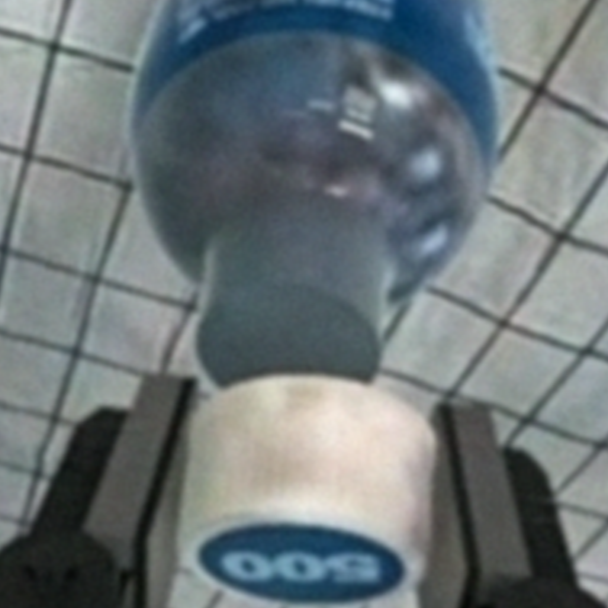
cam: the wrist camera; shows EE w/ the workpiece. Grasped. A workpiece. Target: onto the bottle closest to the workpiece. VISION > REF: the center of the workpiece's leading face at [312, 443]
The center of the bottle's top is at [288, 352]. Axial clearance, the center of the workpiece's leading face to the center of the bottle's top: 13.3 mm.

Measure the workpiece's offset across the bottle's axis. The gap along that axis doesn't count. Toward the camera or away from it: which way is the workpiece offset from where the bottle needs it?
Away
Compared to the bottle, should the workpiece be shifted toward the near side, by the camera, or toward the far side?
Toward the near side, 2.2 mm.
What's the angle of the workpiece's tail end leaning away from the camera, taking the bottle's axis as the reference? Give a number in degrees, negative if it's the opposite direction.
10
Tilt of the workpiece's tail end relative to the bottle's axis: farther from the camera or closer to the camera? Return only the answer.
farther
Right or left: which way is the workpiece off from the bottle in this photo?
It's off to the right.
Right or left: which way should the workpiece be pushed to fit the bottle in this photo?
It should be pushed to the left.
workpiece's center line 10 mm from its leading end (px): [306, 514]
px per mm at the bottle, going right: 7.5
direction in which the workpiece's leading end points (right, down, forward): [0.10, -0.84, 0.54]
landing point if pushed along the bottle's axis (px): [318, 366]
